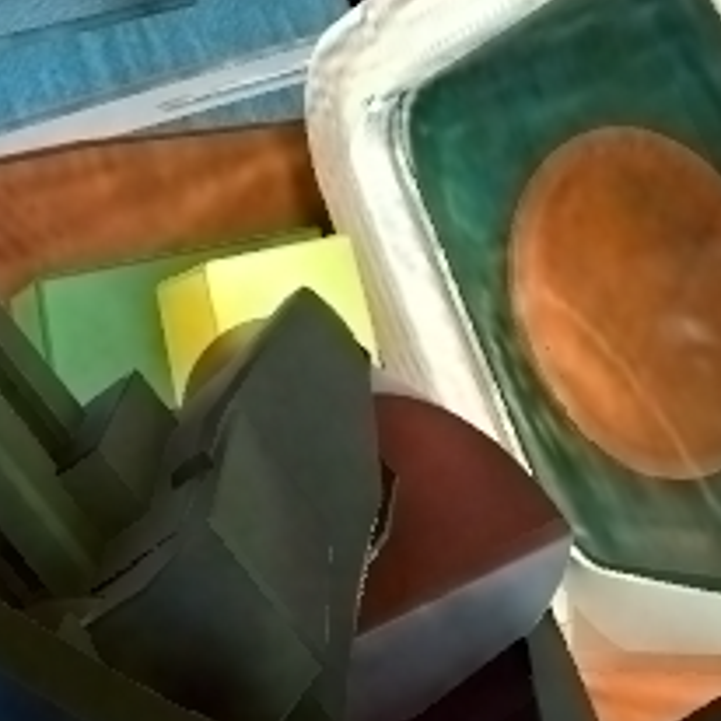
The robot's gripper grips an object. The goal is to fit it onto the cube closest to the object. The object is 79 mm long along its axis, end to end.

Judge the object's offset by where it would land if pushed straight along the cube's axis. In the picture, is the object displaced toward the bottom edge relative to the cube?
Yes
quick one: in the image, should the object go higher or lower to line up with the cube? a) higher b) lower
a
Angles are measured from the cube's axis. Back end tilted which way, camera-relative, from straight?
Toward the camera.
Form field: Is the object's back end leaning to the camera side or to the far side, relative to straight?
The back end leans 14° to the camera side.
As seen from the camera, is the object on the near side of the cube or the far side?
near
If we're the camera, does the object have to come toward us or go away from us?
away from us
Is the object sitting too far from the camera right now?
No
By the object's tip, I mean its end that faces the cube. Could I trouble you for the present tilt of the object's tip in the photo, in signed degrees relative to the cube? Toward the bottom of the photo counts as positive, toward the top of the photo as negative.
-10°
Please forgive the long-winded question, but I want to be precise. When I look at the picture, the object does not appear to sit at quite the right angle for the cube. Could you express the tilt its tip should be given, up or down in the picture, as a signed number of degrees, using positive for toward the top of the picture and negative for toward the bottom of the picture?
-10°
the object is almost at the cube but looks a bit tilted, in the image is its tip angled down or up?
its tip is angled up.
